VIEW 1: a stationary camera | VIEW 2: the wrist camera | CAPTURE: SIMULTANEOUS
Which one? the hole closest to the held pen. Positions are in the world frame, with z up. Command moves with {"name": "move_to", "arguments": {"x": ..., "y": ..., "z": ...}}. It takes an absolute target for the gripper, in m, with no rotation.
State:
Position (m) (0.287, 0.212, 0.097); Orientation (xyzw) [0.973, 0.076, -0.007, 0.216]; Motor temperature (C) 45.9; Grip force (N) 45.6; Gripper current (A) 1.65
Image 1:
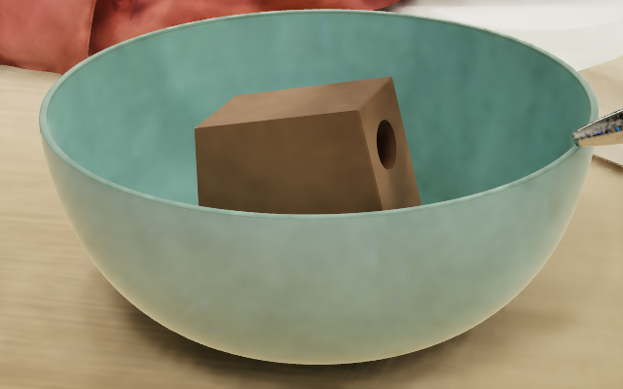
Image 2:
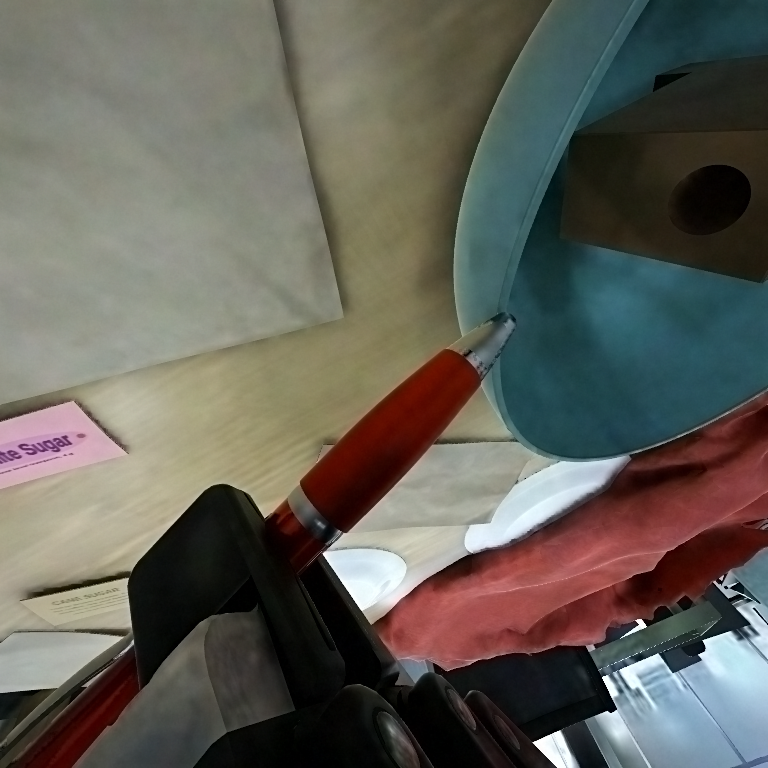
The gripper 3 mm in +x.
{"name": "move_to", "arguments": {"x": 0.290, "y": 0.212, "z": 0.097}}
